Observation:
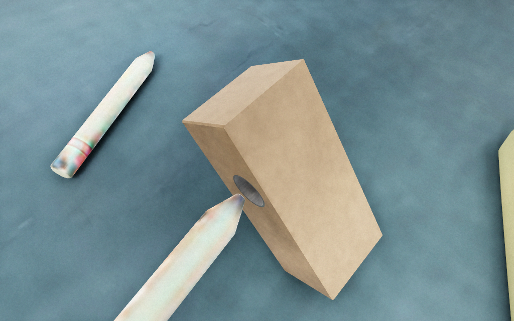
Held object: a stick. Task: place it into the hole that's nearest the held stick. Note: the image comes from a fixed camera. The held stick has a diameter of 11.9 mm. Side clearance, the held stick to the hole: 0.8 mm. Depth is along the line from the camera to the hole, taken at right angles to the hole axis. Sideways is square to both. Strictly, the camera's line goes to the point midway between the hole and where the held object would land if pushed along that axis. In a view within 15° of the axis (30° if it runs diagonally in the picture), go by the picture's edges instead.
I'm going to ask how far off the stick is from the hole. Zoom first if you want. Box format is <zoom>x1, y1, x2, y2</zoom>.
<zoom>120, 150, 280, 310</zoom>
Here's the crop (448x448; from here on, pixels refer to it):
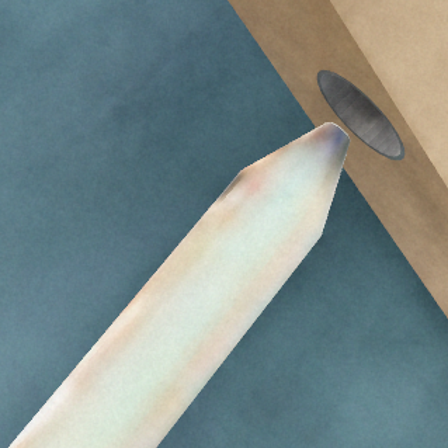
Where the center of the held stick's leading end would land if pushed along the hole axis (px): [362, 108]
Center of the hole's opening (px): [359, 115]

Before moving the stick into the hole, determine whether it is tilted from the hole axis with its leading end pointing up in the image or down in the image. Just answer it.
Up

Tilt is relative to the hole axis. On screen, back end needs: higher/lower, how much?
Higher, 7°
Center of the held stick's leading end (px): [339, 130]

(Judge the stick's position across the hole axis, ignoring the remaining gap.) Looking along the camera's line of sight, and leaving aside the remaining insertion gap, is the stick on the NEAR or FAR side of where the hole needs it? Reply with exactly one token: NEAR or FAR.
NEAR
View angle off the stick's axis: 75 degrees
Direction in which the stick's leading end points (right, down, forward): [0.60, -0.72, 0.35]
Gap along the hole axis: 3.9 mm
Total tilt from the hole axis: 7 degrees
